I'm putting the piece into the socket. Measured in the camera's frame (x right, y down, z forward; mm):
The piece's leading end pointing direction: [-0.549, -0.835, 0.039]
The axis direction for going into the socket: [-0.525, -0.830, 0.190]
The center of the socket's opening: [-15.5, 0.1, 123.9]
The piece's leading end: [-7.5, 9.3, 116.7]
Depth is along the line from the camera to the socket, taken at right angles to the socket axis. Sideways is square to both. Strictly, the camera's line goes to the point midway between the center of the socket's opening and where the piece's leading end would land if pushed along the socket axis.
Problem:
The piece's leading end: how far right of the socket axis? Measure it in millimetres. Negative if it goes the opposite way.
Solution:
1.4
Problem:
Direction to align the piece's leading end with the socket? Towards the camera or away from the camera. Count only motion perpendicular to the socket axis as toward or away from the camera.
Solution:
Away
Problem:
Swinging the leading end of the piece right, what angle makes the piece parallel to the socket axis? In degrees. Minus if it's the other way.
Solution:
2
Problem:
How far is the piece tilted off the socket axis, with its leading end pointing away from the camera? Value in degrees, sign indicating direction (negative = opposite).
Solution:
-9
